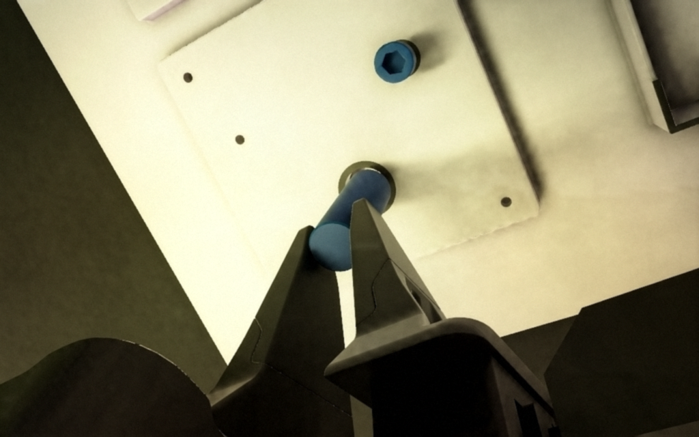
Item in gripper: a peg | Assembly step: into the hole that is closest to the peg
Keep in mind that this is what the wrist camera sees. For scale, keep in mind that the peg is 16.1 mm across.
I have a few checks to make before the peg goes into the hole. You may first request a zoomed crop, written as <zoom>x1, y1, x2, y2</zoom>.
<zoom>310, 140, 440, 270</zoom>
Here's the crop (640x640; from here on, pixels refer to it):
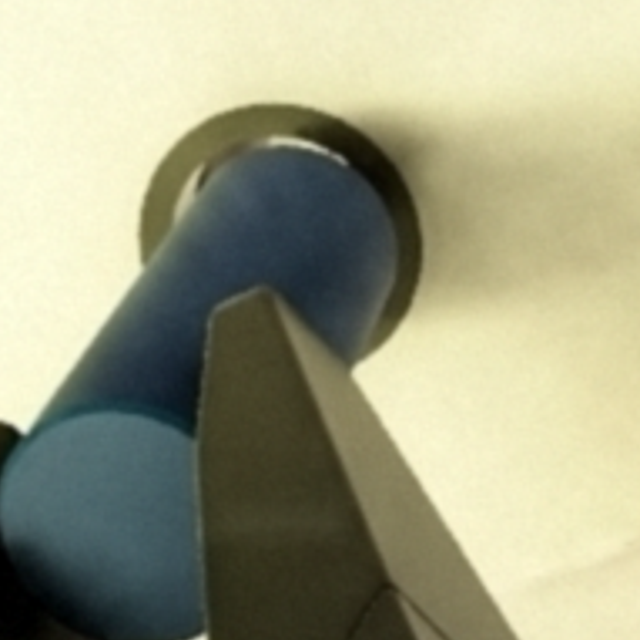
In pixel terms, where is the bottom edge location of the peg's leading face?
x=292, y=347
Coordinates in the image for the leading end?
x=292, y=246
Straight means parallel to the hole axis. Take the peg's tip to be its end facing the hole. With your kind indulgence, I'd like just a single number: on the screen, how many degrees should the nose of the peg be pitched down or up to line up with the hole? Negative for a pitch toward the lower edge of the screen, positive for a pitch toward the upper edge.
-4°
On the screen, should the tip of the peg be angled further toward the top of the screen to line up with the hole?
No
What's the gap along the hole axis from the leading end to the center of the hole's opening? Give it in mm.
6 mm
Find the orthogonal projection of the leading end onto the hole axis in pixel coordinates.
x=263, y=268
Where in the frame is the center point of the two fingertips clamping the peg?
x=139, y=417
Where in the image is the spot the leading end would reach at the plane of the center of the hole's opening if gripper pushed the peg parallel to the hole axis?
x=306, y=224
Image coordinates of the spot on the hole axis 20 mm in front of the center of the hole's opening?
x=224, y=324
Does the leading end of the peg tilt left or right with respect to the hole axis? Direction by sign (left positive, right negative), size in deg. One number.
-1
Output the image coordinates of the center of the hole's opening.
x=278, y=245
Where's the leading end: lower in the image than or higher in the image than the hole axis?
higher
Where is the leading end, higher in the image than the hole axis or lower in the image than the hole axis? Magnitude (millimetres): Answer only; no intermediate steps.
higher, 2 mm
